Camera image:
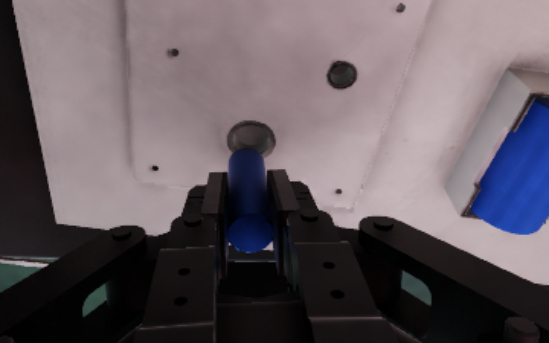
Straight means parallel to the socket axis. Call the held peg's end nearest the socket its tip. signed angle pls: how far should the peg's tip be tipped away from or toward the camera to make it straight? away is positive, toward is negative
-10°
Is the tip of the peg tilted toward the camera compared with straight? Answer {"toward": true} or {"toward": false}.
{"toward": false}
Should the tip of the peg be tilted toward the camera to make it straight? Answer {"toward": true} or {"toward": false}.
{"toward": true}
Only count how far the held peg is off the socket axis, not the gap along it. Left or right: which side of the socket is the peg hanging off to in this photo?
left
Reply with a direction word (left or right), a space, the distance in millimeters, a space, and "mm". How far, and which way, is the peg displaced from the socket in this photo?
left 1.5 mm
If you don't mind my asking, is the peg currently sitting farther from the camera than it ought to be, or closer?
farther
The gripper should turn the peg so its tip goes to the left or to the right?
So the tip goes to the right.
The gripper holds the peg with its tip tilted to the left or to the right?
The tip is tilted to the left.
